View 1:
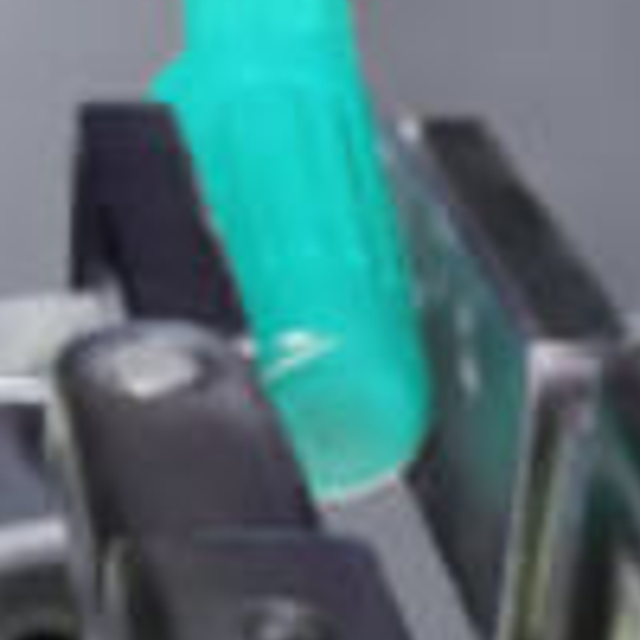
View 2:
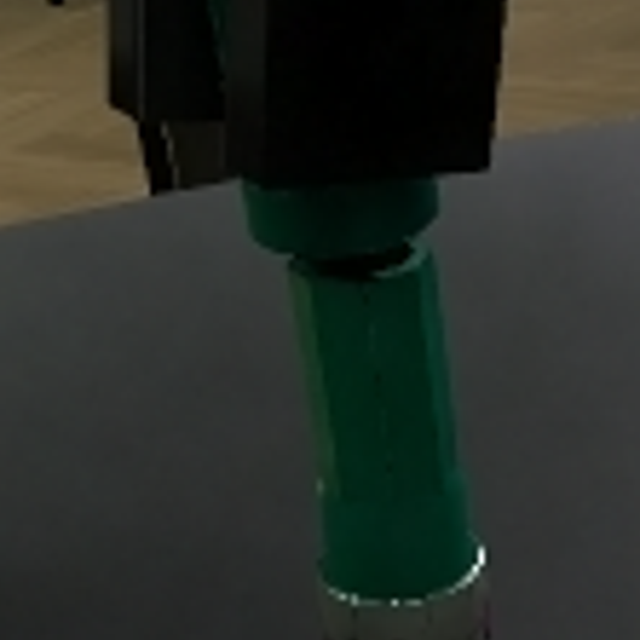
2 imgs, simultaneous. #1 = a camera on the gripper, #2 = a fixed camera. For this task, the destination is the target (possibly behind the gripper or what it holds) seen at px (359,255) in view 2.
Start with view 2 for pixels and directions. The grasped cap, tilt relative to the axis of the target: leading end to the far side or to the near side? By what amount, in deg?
far side, 5 degrees
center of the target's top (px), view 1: [274, 97]
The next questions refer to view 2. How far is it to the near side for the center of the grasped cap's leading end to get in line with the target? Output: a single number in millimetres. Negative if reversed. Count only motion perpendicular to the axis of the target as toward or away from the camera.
+1.4
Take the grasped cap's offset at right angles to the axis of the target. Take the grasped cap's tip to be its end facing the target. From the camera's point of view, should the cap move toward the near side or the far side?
Toward the near side.
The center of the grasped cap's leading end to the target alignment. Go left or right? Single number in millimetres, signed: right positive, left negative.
+1.0
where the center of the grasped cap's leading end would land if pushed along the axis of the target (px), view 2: [347, 251]
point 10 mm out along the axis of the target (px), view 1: [282, 171]
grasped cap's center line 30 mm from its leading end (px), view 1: [313, 401]
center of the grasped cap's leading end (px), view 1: [253, 122]
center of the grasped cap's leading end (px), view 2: [341, 215]
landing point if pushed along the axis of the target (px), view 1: [251, 97]
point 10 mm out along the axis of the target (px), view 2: [342, 147]
